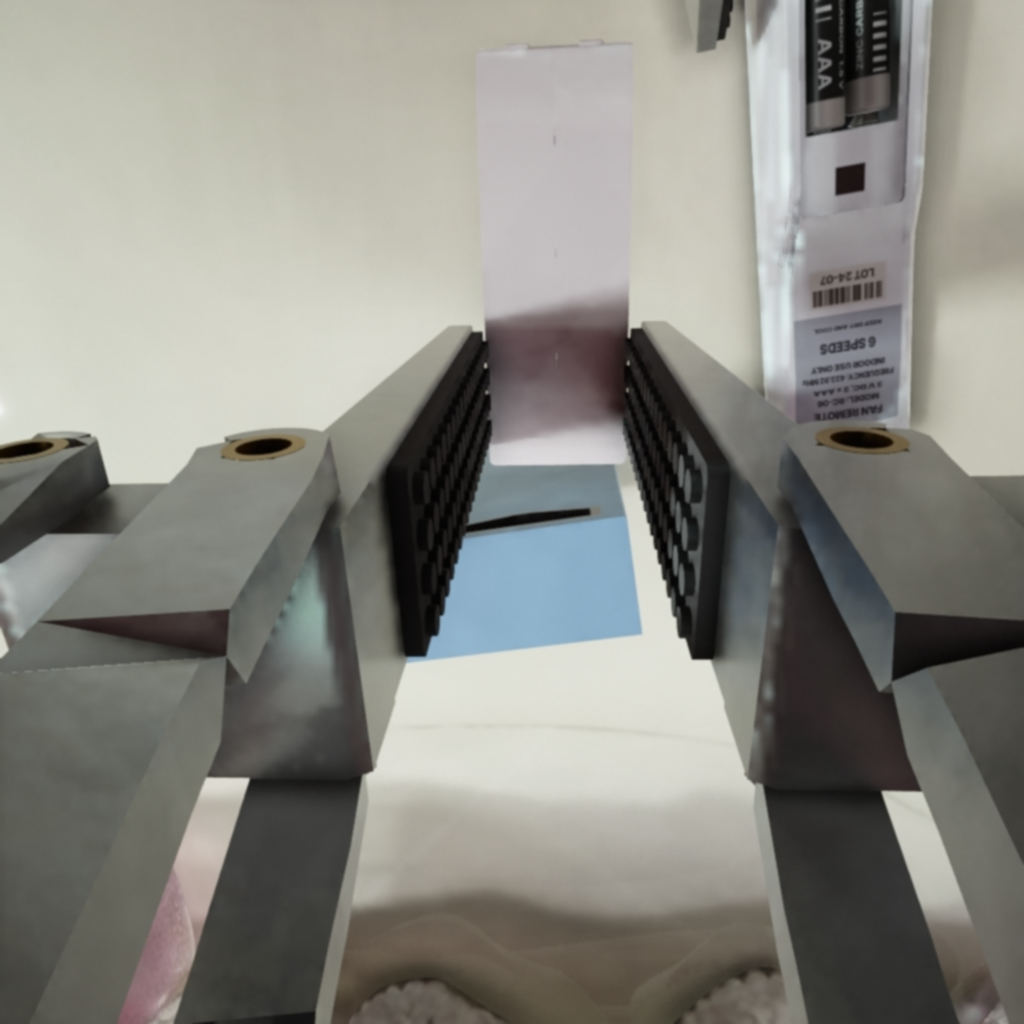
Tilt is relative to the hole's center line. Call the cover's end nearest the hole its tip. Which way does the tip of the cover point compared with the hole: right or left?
Left

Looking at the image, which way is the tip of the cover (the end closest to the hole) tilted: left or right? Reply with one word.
left

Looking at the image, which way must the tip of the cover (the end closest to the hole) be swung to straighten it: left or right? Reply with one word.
right

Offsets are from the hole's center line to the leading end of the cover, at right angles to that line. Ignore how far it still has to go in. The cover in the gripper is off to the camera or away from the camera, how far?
To the camera, 6.6 mm.

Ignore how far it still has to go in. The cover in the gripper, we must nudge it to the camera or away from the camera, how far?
Away from the camera, 6.6 mm.

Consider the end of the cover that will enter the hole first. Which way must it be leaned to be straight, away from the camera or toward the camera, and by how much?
Away from the camera, 4°

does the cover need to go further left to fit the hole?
yes

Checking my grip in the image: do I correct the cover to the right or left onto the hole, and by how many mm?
Left, 8.8 mm
